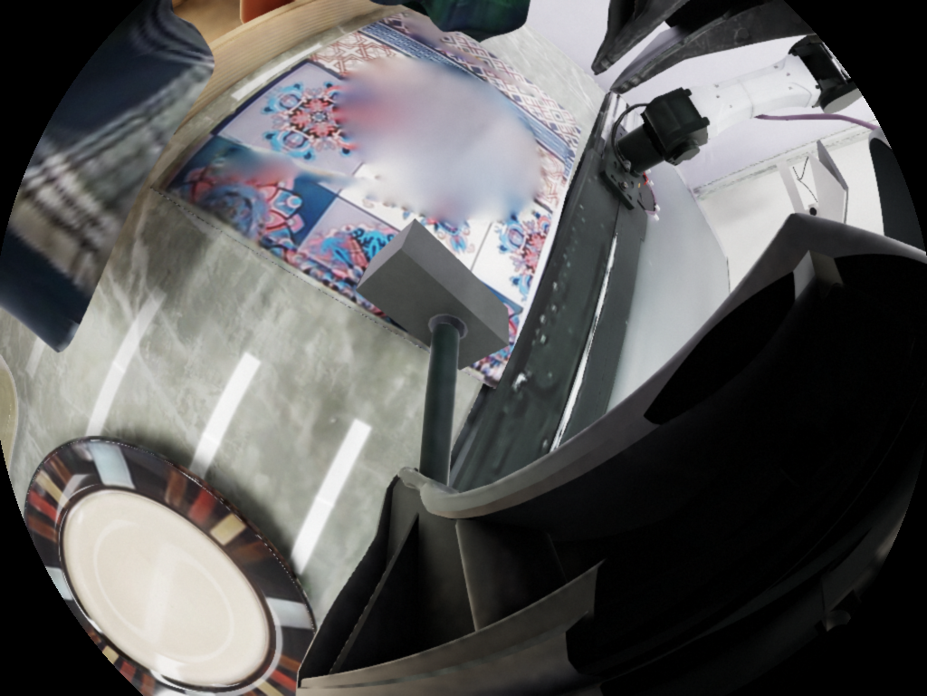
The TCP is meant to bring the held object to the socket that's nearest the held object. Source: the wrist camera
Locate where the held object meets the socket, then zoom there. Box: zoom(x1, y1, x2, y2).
zoom(370, 290, 510, 430)
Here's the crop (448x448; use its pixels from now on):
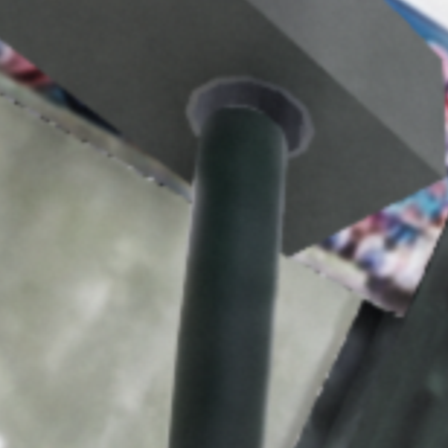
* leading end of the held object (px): [245, 125]
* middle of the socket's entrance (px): [250, 121]
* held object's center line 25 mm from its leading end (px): [234, 240]
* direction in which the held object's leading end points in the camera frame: [0.02, -0.65, 0.76]
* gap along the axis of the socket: 1.4 mm
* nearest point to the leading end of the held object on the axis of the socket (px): [248, 128]
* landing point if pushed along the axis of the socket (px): [246, 118]
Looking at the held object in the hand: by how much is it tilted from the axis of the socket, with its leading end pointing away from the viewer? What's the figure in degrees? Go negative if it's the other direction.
8
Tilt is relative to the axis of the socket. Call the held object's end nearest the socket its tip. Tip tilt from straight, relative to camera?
8° away from the camera.
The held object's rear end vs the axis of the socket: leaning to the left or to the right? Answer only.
right
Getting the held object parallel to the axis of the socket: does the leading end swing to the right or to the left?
right
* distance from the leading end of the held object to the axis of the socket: 0.8 mm
